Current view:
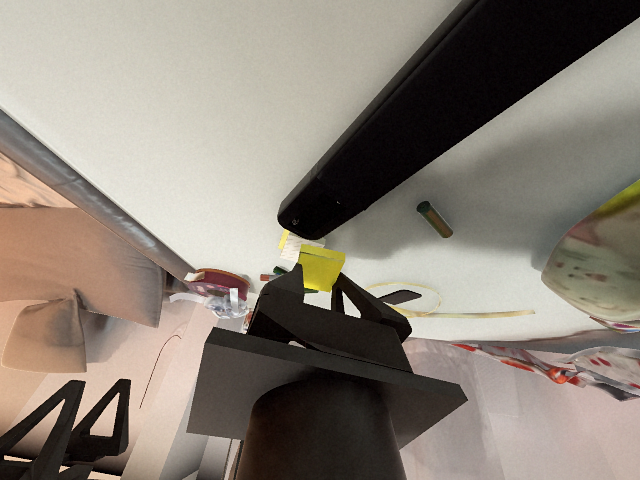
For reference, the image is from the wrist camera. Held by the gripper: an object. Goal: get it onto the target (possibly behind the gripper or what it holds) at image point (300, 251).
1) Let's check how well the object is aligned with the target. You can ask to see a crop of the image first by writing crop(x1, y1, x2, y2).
crop(220, 120, 410, 310)
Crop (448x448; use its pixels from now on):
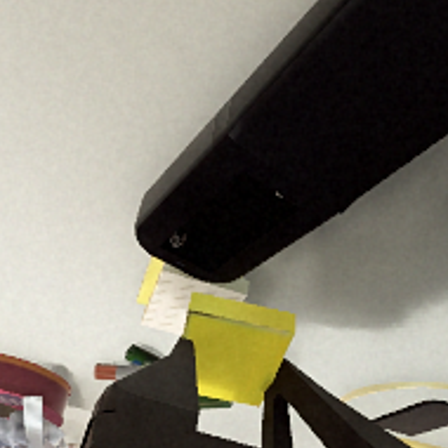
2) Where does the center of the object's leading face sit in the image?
x=230, y=344
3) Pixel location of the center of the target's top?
x=189, y=311
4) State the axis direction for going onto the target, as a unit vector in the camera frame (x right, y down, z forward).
[0.11, -0.82, 0.56]
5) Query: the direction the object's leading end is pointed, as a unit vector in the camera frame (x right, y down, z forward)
[0.10, -0.69, 0.71]
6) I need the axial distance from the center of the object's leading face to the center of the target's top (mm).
26.7 mm
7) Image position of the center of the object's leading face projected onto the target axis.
x=179, y=366
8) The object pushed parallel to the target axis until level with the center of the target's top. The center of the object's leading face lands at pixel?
x=237, y=285
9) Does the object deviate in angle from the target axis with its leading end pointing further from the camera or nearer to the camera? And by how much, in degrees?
Further, 11°
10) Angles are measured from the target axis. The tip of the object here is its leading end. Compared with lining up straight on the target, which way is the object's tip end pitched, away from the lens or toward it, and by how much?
Away from the lens, 11°
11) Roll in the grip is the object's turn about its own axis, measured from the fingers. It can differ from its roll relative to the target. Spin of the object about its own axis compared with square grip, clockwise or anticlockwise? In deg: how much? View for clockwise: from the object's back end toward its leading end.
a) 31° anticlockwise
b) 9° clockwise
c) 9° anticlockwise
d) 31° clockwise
c
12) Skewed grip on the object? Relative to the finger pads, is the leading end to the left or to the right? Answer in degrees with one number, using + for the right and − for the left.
0
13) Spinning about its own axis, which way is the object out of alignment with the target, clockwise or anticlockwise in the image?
It's out anticlockwise.
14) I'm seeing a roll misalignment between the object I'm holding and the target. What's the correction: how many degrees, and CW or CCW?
9° CW
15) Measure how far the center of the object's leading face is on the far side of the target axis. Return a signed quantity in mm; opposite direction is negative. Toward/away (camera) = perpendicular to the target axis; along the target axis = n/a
-26.2
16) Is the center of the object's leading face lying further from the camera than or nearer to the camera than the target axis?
Nearer
